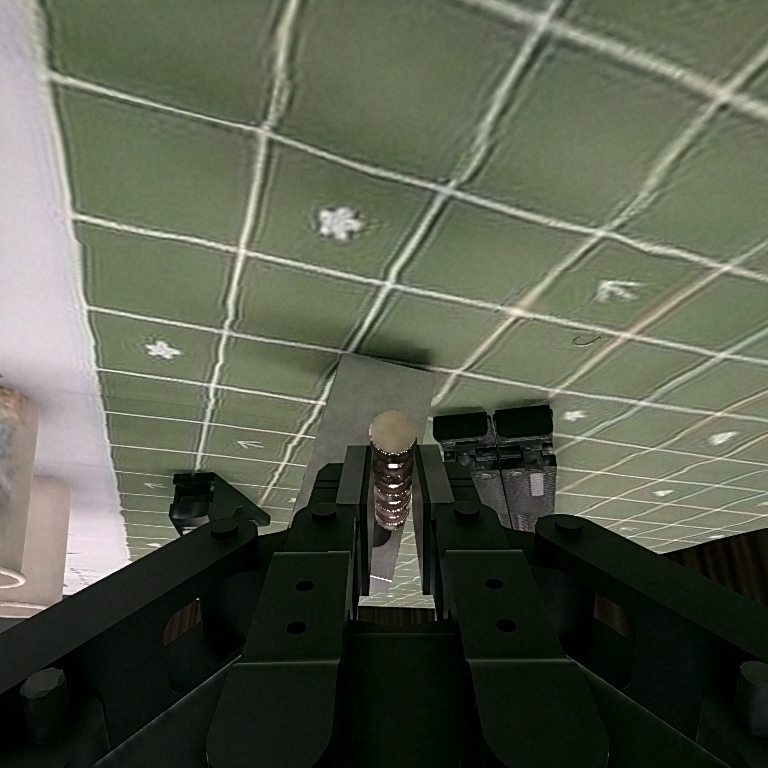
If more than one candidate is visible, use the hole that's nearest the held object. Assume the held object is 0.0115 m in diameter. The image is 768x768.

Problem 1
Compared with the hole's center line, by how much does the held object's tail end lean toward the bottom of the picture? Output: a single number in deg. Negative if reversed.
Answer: -1
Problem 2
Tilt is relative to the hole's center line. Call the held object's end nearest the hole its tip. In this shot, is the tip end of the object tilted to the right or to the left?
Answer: It's tilted to the right.
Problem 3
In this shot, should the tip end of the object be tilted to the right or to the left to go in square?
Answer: It should be tilted to the left.
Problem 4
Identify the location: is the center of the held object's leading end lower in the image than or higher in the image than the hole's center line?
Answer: Higher
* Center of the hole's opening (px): (374, 529)
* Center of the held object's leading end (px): (392, 520)
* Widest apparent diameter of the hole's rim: 35 px
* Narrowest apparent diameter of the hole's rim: 35 px
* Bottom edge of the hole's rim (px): (374, 547)
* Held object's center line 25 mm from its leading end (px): (392, 499)
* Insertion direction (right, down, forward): [-0.05, 0.46, 0.89]
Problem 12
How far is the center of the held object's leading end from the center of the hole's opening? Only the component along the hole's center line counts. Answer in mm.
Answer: Can't tell exactly when looking along the axis: probably 0 to 19 mm. A look from the side would help.
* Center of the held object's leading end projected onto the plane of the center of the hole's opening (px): (391, 520)
